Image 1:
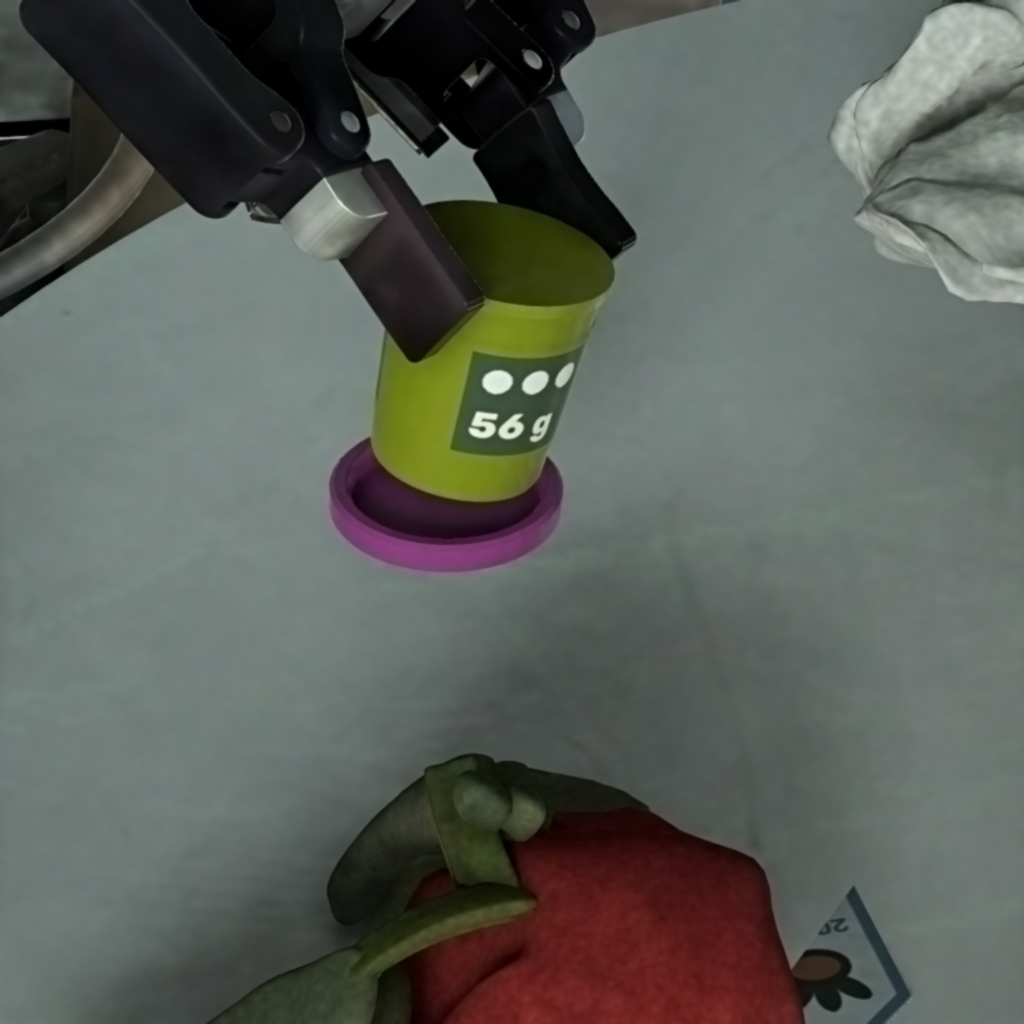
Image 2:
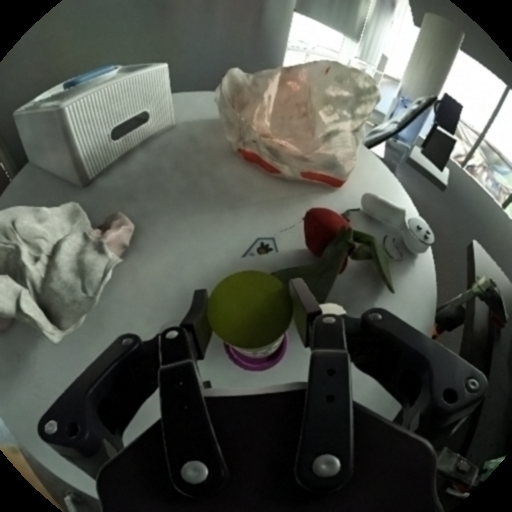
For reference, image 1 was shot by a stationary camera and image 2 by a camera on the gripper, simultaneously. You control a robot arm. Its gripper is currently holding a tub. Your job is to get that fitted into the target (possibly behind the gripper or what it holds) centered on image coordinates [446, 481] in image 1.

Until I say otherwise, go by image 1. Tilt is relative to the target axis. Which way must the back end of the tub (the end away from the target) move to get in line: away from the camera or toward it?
Toward it
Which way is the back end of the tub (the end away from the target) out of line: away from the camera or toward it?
Away from the camera
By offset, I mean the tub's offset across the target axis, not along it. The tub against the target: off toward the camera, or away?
toward the camera
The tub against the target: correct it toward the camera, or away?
away
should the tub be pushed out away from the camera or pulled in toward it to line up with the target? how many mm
pushed out away from the camera, 1 mm
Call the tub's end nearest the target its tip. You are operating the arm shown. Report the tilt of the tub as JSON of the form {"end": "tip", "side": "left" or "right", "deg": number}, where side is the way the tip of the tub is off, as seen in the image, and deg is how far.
{"end": "tip", "side": "left", "deg": 10}
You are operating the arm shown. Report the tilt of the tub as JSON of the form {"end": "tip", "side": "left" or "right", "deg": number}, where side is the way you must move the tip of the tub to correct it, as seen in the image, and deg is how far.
{"end": "tip", "side": "right", "deg": 10}
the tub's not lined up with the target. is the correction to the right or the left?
to the left
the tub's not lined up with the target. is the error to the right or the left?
to the right
